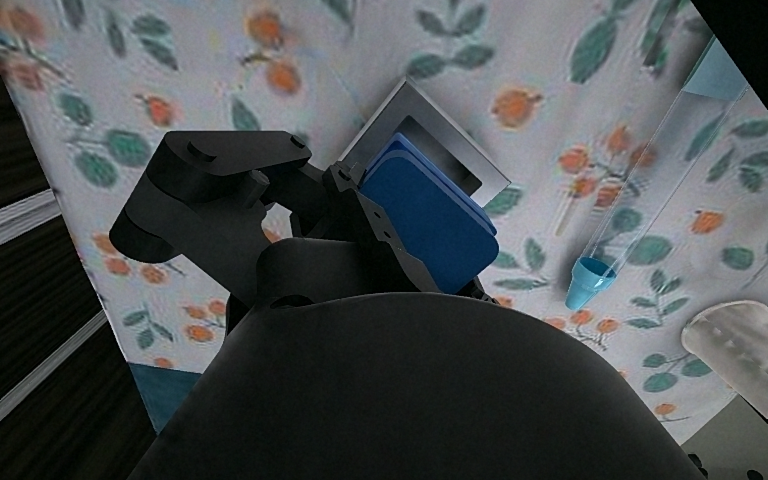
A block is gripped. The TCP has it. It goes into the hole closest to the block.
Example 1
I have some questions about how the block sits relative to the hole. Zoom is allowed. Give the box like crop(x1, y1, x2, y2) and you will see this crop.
crop(240, 30, 560, 350)
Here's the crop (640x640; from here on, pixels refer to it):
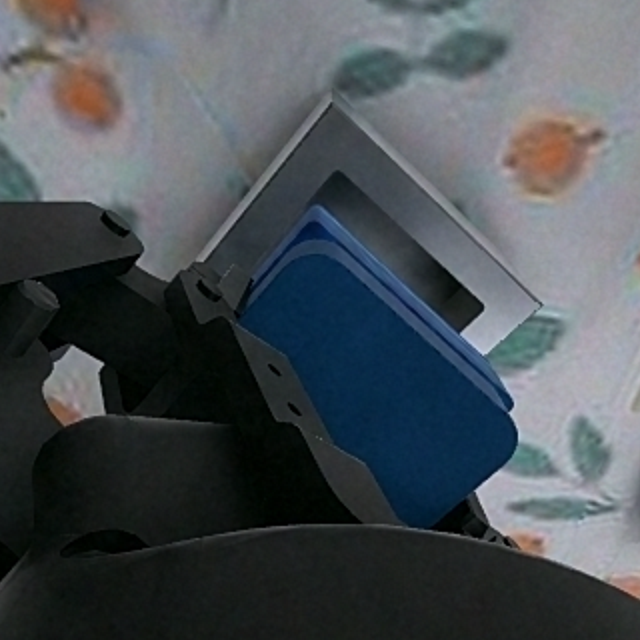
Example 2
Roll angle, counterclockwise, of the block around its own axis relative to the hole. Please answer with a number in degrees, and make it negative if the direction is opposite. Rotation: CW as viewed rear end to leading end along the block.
0
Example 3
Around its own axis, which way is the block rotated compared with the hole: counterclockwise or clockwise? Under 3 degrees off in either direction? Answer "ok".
ok
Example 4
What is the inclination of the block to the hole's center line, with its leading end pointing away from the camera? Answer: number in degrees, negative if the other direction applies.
6
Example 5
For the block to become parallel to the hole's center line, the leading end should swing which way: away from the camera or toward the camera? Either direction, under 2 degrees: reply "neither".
Toward
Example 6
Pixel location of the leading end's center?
(326, 369)
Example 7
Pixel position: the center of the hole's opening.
(343, 315)
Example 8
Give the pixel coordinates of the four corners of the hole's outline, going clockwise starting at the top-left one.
(336, 166), (488, 307), (349, 434), (204, 322)
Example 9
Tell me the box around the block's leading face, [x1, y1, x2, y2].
[167, 200, 491, 508]
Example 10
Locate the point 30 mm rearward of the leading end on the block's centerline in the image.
(325, 412)
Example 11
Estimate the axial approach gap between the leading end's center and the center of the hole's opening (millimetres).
39.7 mm
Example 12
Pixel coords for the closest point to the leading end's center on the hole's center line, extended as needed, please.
(346, 369)
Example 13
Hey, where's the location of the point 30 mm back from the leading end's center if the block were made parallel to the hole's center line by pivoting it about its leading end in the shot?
(325, 425)
